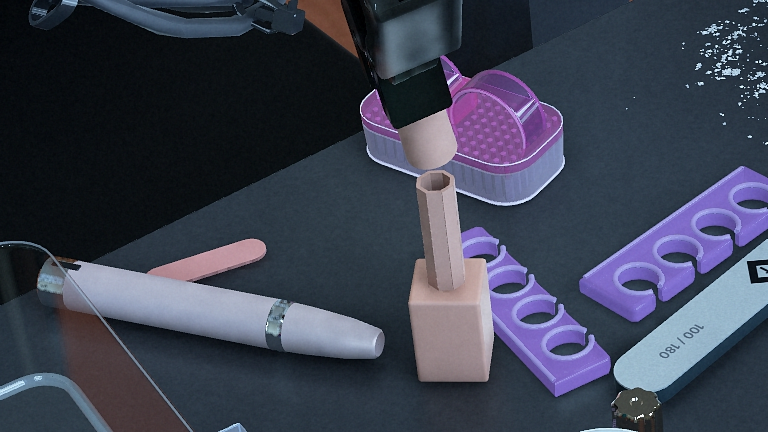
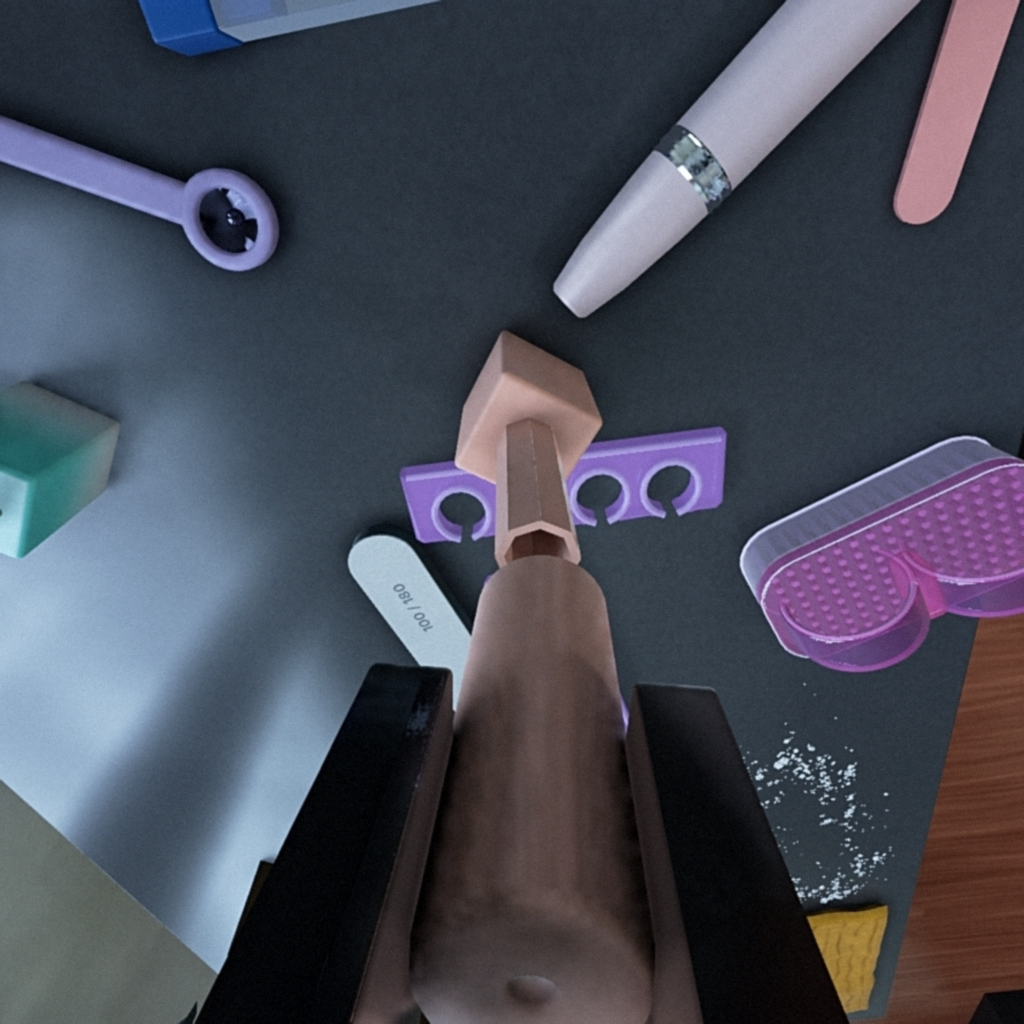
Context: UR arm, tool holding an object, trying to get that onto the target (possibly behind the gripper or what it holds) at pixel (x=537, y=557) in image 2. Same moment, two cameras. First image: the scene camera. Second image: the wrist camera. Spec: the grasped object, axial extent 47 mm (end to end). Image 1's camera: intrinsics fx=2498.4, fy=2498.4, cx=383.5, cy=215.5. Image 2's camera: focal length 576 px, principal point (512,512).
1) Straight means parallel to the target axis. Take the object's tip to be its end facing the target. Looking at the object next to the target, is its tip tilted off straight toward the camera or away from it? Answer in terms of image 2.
Its tip is tilted off away from the camera.
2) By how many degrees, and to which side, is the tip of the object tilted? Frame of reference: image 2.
3.5° to the right
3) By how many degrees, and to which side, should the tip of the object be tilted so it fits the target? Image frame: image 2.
3.5° to the left
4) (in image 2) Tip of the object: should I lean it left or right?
Left.
